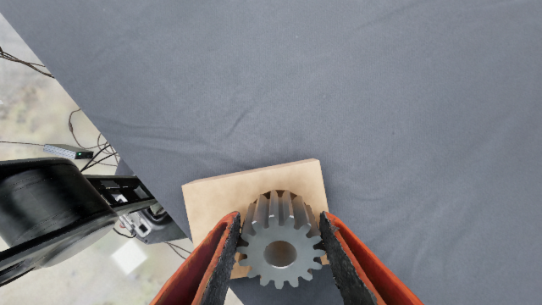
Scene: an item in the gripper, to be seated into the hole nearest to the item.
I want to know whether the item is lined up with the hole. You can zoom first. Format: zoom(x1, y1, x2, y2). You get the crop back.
zoom(220, 130, 370, 280)
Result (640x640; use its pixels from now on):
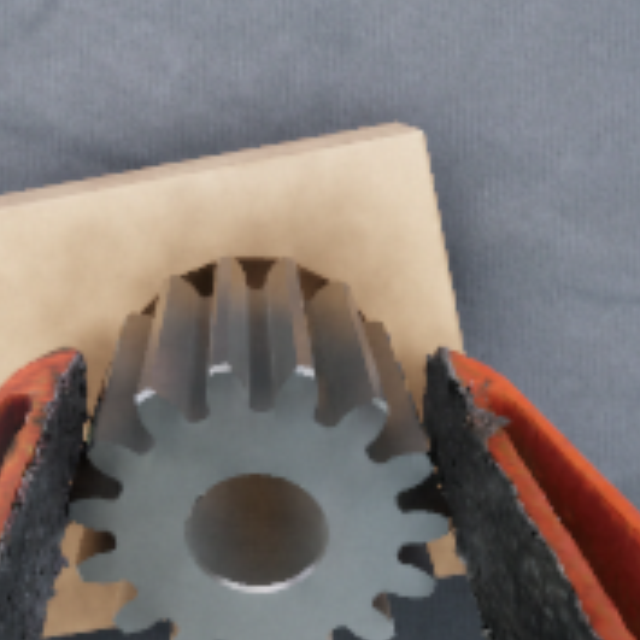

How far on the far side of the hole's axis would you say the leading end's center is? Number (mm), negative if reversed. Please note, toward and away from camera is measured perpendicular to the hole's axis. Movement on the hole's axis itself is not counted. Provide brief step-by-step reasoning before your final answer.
Leading end at (252, 385), hole at (251, 392)
Gap along the axis ≈ 10.1 mm
Pushed straight in, it lands at (251, 357)
Its miss has a component of 34.5 px nearer to the camera
Scale that way ≈ 6.15 px/mm
Offset = 34.5 / 6.15 = 5.6 mm
So: -5.6

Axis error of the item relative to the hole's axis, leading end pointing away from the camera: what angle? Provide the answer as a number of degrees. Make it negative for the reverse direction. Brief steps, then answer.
If it were straight, the item would be seen about 25° from end-on
It's seen about 37° from end-on
Its tail end leans 37 - 25 = 12° further from the camera, so its leading end points nearer to the camera
So: -12
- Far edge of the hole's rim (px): (254, 527)
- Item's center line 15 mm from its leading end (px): (254, 463)
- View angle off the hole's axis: 25°
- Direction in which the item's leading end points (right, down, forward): [0.03, -0.24, 0.97]
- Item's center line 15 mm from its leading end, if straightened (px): (253, 440)
